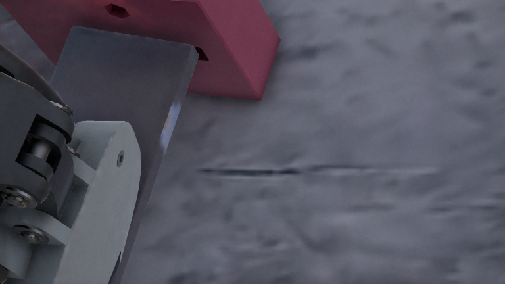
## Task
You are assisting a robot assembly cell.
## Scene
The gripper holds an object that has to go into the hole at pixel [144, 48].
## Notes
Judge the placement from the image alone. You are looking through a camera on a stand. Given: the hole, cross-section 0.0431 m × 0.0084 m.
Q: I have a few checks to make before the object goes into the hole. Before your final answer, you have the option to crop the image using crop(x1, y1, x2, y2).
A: crop(30, 0, 280, 250)
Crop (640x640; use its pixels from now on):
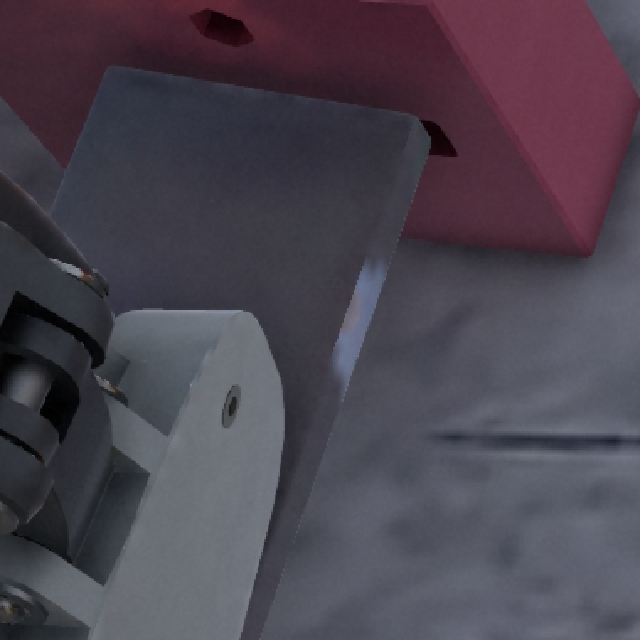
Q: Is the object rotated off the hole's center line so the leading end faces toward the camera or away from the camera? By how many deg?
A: Toward, 1°
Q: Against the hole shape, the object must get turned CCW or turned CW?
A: CCW
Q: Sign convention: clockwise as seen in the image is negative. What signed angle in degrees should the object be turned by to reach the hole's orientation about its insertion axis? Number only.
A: 5
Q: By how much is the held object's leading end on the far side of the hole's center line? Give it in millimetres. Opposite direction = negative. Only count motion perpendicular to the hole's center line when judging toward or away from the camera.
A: -11.6
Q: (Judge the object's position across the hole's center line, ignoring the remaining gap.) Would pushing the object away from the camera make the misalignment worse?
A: No
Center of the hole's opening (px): x=293, y=125
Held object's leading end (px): x=270, y=96
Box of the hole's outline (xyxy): [130, 93, 461, 157]
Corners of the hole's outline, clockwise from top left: x=130, y=93, x=436, y=121, x=461, y=157, x=158, y=128
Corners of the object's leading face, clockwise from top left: x=107, y=59, x=420, y=104, x=436, y=134, x=128, y=90
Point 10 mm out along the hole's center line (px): x=267, y=194
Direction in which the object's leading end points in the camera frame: [0.29, -0.88, 0.37]
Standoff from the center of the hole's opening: 3.0 mm
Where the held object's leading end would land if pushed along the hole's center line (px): x=278, y=75
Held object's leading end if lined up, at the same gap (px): x=285, y=146
